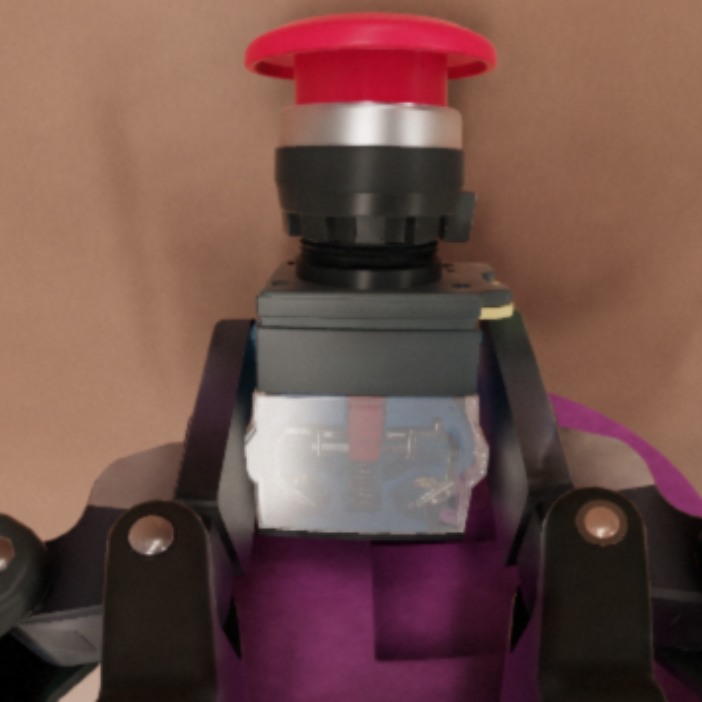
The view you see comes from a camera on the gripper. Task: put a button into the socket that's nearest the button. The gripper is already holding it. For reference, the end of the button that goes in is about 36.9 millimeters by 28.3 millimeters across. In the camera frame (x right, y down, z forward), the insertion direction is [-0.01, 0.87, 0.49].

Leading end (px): (361, 500)
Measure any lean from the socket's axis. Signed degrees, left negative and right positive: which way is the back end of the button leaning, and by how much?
-8°
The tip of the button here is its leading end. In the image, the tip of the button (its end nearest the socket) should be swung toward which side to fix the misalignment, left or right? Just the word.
left
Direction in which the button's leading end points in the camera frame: [-0.01, 1.00, 0.09]
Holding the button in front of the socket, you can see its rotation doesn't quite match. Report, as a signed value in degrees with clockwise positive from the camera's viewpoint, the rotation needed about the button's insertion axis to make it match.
-3 degrees
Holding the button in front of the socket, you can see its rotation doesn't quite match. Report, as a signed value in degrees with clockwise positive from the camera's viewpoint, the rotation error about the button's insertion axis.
+3 degrees
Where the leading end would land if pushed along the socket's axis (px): (359, 519)
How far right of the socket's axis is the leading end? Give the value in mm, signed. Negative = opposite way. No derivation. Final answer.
-24.6
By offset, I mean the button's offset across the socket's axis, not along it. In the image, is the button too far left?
Yes
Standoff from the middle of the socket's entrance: 6.5 mm
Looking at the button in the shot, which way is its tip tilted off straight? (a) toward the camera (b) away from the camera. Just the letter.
a
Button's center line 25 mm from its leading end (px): (366, 371)
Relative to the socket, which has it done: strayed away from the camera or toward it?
away
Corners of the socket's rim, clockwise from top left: (369, 511), (566, 500), (604, 637), (374, 661)
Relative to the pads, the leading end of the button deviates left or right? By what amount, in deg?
Left, 3°
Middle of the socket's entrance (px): (483, 576)
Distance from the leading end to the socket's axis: 25.4 mm
